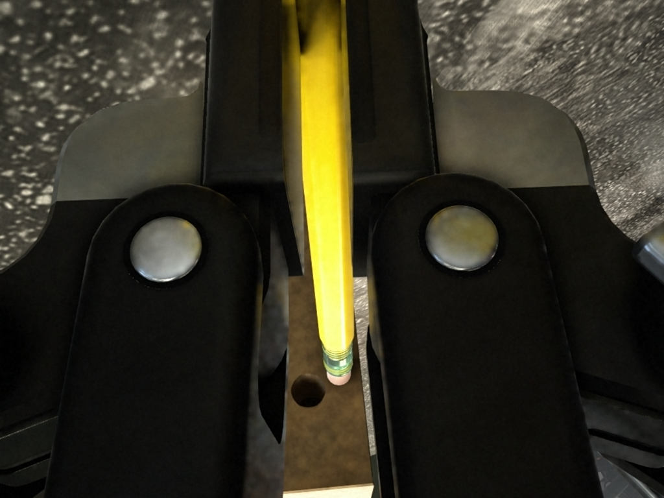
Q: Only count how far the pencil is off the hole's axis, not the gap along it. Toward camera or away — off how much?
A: 2.9 mm away from the camera.

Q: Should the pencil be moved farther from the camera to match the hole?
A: No

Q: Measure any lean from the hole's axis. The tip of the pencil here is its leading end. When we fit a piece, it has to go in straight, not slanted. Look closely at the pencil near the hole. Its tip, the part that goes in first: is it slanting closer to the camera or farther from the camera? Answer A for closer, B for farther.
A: A

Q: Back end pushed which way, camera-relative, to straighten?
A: Toward the camera.

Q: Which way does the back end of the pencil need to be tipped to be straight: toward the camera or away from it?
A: The back end needs to be tipped toward the camera.

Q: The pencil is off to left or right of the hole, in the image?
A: Right
